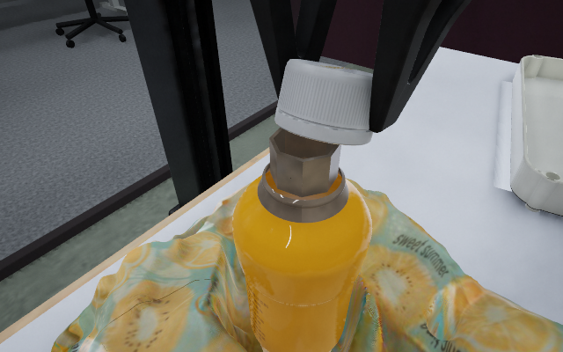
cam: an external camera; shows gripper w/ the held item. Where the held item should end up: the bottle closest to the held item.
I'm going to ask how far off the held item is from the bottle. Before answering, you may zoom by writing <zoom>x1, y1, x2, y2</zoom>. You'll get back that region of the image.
<zoom>220, 50, 410, 240</zoom>
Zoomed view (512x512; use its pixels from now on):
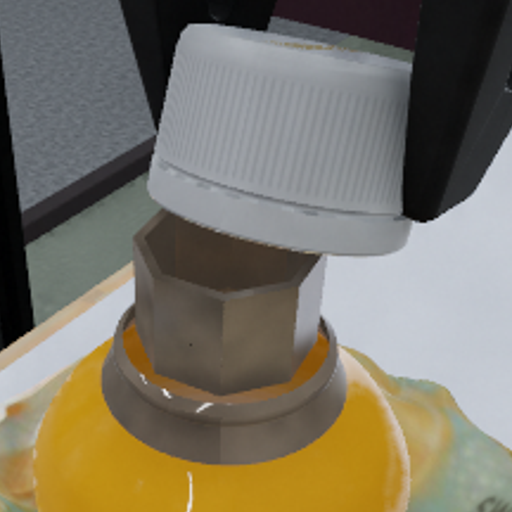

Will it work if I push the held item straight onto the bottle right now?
Not yet. Swing the held item's rear end 8.8 deg left and 18.8 deg toward the camera, pivoting on its lower end. Move the held item 5.5 mm left and 8.4 mm away from the camera. Then slide it straight on.
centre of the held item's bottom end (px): (275, 213)
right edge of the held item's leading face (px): (405, 240)
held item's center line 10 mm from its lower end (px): (295, 130)
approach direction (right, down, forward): [0.01, 0.77, 0.64]
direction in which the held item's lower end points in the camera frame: [-0.18, 0.91, 0.37]
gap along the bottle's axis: 9.8 mm
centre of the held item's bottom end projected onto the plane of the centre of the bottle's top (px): (270, 280)
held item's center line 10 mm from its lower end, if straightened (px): (281, 137)
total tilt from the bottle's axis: 20.7 deg
